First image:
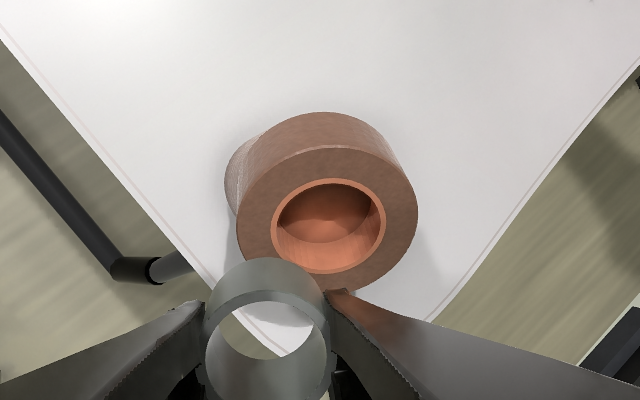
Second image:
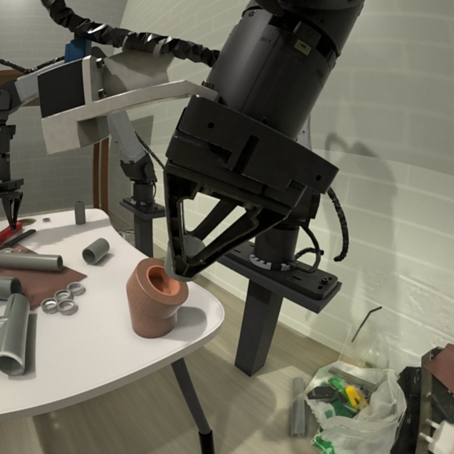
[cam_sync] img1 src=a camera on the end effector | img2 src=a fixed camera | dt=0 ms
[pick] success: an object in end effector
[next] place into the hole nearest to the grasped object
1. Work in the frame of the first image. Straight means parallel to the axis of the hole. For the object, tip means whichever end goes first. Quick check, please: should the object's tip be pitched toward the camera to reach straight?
Yes

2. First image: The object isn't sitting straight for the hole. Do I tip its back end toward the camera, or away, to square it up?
Away

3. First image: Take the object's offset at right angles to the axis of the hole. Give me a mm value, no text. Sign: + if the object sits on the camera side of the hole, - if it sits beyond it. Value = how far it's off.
2.9

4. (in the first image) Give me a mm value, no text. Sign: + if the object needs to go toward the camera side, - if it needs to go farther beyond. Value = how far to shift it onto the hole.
-2.9

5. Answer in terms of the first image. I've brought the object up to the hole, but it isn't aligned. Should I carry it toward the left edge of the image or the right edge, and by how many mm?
The right edge, 18.1 mm
